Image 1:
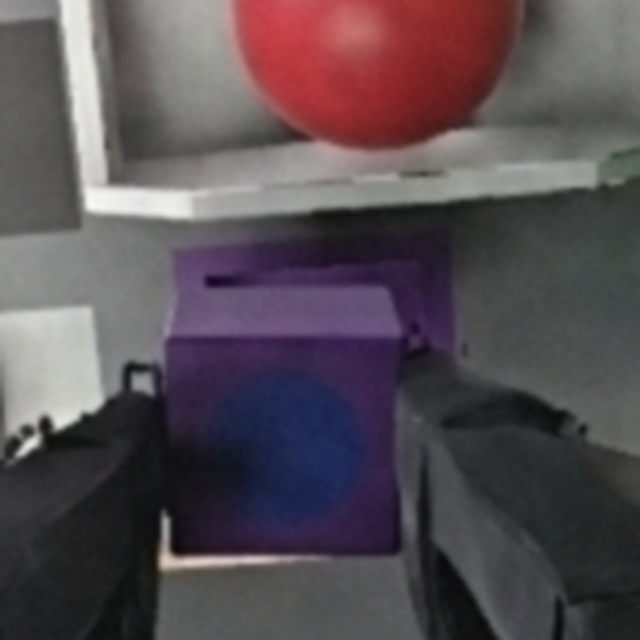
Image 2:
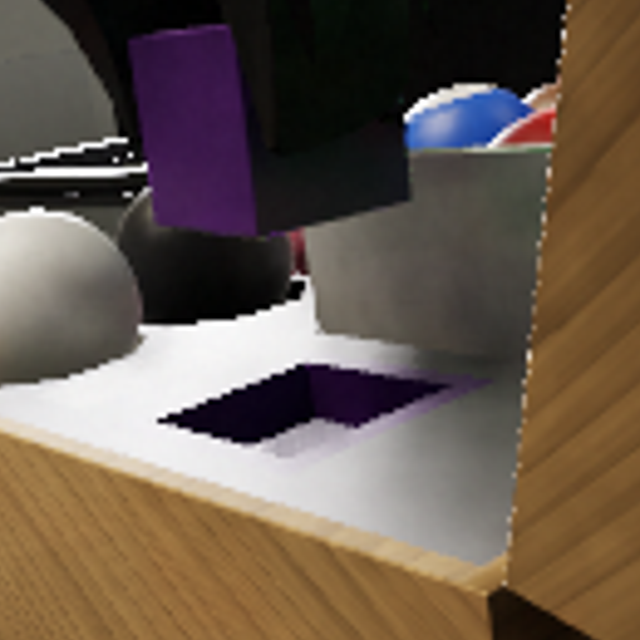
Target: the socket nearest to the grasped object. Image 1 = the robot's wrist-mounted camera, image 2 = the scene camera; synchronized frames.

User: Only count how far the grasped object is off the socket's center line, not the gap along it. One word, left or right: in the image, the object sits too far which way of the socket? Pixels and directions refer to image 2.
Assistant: right
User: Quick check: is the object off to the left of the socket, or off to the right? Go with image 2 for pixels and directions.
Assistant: It's off to the right.
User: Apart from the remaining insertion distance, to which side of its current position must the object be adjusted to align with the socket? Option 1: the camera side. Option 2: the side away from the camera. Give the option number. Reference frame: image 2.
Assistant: 1
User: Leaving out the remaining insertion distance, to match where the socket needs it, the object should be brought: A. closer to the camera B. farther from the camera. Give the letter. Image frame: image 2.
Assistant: A
